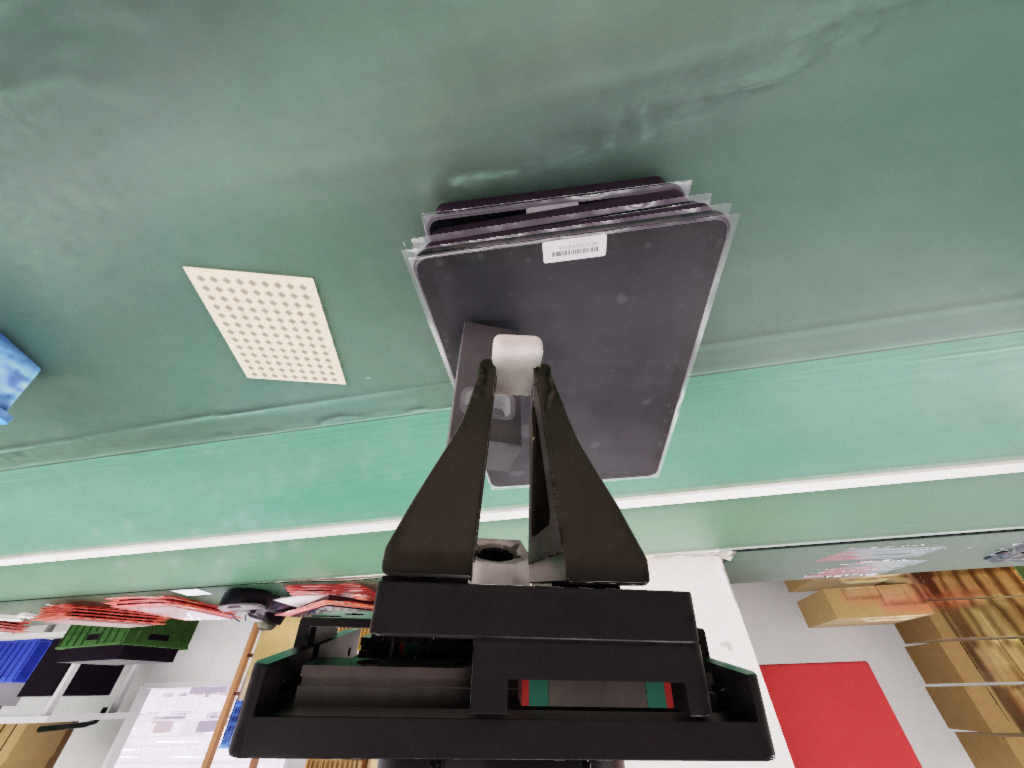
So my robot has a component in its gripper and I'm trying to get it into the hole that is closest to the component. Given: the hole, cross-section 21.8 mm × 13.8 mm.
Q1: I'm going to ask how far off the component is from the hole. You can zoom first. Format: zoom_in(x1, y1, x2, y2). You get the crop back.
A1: zoom_in(410, 330, 590, 510)
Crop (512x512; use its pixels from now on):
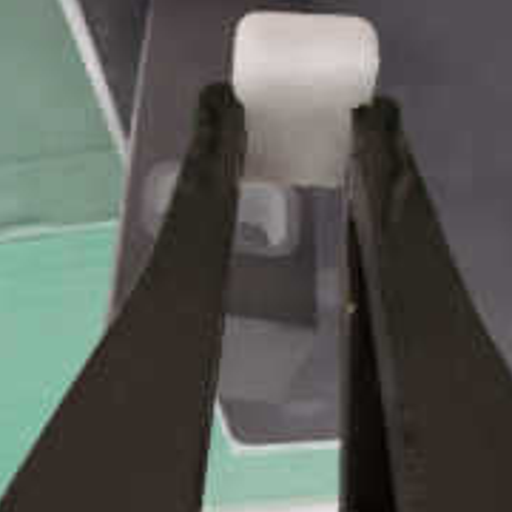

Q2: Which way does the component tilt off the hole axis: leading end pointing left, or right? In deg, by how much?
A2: Right, 8 deg

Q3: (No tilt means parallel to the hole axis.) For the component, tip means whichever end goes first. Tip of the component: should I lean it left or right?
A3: Left.

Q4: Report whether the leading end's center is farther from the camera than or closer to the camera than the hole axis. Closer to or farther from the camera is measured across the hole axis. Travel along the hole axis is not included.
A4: Closer

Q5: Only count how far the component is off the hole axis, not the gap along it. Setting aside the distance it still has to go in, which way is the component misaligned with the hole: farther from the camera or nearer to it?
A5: Nearer

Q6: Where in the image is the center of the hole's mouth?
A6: (222, 208)

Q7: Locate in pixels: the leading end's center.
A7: (289, 166)

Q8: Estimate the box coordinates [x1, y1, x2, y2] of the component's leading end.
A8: [229, 141, 349, 192]

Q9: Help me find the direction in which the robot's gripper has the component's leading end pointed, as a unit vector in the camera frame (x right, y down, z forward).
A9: [-0.10, 0.66, 0.75]

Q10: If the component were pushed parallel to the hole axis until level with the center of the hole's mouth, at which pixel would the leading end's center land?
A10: (250, 272)
